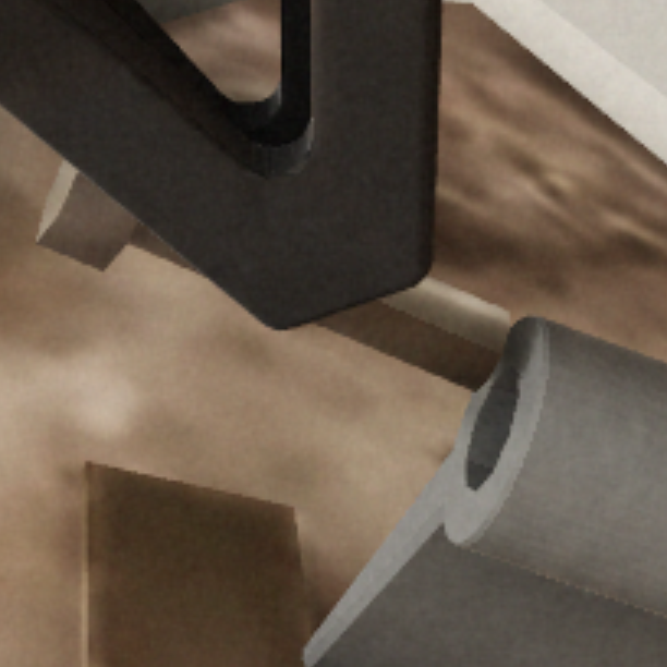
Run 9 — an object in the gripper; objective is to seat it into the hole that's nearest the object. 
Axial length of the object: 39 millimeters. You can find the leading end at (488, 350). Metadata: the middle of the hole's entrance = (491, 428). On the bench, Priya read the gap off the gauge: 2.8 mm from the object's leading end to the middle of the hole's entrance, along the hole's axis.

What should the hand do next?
Tilt the object's tail end 3° toward the bottom of the picture and 2° away from the viewer, pivoting on its leading end. Move the object 6.2 mm toward the bottom of the picture. Then push it straight in.
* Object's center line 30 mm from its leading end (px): (169, 212)
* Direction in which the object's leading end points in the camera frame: [0.88, 0.40, 0.27]
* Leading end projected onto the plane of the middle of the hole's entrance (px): (518, 361)
